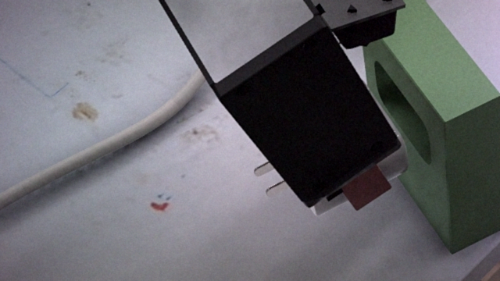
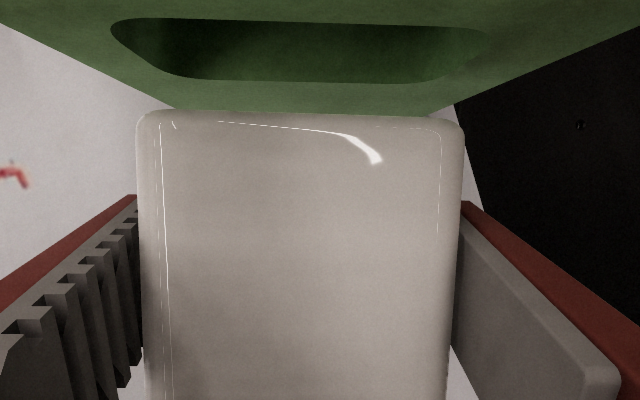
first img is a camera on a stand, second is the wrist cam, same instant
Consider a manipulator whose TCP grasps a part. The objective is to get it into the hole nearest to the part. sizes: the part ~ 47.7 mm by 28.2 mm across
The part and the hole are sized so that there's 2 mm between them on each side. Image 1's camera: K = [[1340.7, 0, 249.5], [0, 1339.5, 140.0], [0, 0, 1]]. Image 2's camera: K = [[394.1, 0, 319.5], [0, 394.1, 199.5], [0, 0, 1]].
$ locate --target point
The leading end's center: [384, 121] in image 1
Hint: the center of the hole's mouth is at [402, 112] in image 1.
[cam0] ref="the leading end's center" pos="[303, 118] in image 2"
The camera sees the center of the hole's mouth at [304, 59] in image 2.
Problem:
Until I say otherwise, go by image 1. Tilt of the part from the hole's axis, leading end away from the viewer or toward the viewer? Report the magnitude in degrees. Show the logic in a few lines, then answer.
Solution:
If it were straight, the part would be seen about 76° from end-on
It's seen about 79° from end-on
Its back end leans 79 - 76 = 3° away from the viewer, so its leading end points toward the viewer
So: 3 deg toward
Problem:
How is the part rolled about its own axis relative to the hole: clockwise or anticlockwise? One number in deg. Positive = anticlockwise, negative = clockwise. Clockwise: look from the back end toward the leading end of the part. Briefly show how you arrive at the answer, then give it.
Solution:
Across its leading end, its midline runs from [361, 86] to [409, 158]
Matched to the hole, that would run from [361, 87] to [409, 157]
So it's rolled about 2° clockwise
So: -2
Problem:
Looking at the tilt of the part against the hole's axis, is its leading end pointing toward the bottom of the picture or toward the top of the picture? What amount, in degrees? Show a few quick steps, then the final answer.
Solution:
Leading end at [384, 121]
50 mm back along its center line: [288, 170]
If it were straight, that would be at [288, 168]
The difference has a component of 2.5 px toward the bottom of the picture
At about 2.2 px/mm, that's 2.5 / 2.2 = 1.1 mm
Its back end leans asin(1.1 / 50) = 1° that way, so its leading end points toward the top of the picture
So: 1 deg up
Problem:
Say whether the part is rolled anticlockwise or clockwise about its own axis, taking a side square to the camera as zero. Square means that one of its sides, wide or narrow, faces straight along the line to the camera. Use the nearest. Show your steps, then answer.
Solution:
Across its leading end, its midline runs from [361, 86] to [409, 158]
Square to the camera, that would run from [361, 76] to [408, 167]
So it's rolled about 32° anticlockwise
So: Anticlockwise
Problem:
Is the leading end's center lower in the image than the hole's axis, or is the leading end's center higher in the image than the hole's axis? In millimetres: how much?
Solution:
0.4 mm lower
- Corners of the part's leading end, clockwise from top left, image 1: [357, 69], [407, 141], [412, 173], [364, 103]
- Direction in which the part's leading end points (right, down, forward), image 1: [0.89, -0.45, 0.10]
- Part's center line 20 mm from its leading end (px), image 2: [301, 239]
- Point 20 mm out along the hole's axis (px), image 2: [303, 185]
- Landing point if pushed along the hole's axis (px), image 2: [304, 61]
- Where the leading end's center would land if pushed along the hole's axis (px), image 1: [402, 113]
